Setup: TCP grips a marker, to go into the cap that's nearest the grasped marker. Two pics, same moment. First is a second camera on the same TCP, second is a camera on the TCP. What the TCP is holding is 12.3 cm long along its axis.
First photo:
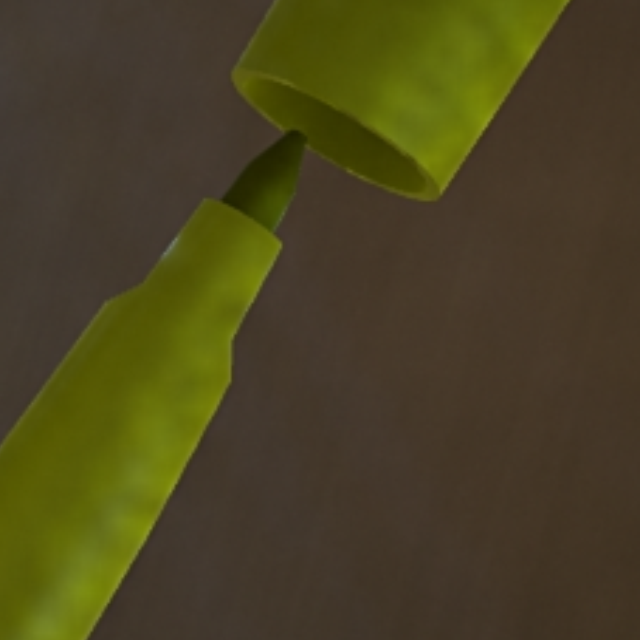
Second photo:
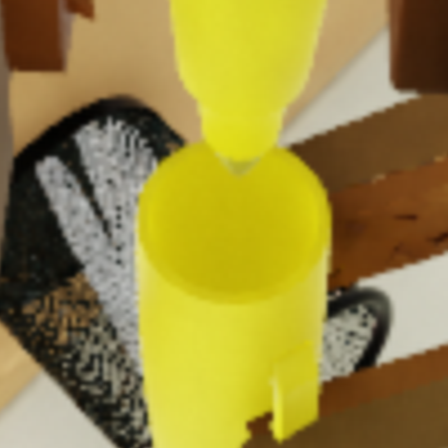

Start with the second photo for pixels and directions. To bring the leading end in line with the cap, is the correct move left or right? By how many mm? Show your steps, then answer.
Leading end at (238, 170), cap at (233, 218)
Gap along the axis ≈ 0.2 mm
Pushed straight in, it lands at (238, 171)
Its miss has a component of 4.4 px right
Scale that way ≈ 14.69 px/mm
Offset = 4.4 / 14.69 = 0.3 mm
Answer: 0.3 mm left
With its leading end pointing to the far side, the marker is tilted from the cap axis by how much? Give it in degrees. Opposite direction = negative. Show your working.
Leading end at (238, 170)
20 mm back along its center line: (247, 7)
If it were straight, that would be at (243, 0)
The difference has a component of 6.4 px to the near side
At about 13.49 px/mm, that's 6.4 / 13.49 = 0.5 mm
Its rear end leans asin(0.5 / 20) = 1° that way, so its leading end points to the far side
Answer: 1
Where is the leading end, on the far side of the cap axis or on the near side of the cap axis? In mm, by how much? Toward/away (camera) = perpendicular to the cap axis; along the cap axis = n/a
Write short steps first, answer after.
The second photo: leading end at (238, 170), cap at (233, 218)
The first photo: leading end at (299, 133), cap at (334, 135)
Let g be the gap along the axis, d the offset away from the second photo's camera, and s the offset to the right in the second photo
s ≈ 0.3 mm
In the second photo it looks 3.3 mm out along the axis: 0.49 g + 0.87 d = 3.3
In the first photo it looks 0.9 mm out along the axis: 0.98 g + 0.19 d - 0.08 s = 0.9
Solving: g = 0.2 mm, d = 3.7 mm
Answer: 3.7 mm to the far side
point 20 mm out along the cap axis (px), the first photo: (139, 445)
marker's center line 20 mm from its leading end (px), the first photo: (110, 432)
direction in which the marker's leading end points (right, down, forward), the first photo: [0.54, -0.84, 0.02]
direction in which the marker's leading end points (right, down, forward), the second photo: [-0.08, 0.63, 0.78]
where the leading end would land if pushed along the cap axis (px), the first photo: (301, 130)
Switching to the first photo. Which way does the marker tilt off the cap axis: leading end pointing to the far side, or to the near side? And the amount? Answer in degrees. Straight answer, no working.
2 deg to the far side
